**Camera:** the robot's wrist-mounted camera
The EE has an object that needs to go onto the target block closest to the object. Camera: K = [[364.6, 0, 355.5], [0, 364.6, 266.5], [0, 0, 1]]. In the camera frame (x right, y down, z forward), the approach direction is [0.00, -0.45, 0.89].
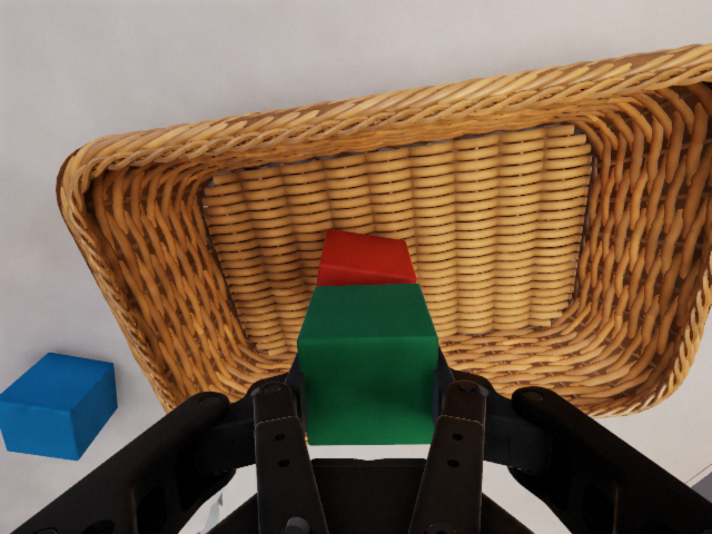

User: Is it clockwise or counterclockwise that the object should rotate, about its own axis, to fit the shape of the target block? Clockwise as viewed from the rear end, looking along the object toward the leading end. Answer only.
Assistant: clockwise
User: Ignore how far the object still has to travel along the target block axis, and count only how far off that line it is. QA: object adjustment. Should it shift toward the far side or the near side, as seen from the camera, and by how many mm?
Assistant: Near side, 2.4 mm
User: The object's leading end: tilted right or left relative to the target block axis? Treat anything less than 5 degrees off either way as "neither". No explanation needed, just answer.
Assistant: neither
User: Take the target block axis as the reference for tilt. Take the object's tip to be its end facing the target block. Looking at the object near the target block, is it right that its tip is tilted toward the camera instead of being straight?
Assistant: No
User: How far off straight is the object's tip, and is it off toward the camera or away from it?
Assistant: 7°, away from the camera
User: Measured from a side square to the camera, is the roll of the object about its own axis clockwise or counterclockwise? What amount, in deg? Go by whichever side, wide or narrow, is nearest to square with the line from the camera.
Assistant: counterclockwise, 1 degree
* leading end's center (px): (368, 328)
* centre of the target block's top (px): (360, 312)
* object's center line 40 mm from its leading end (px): (368, 379)
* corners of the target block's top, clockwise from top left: (318, 263), (418, 278), (397, 355), (308, 343)
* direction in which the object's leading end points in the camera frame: [0.03, -0.34, 0.94]
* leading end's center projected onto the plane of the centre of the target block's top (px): (367, 316)
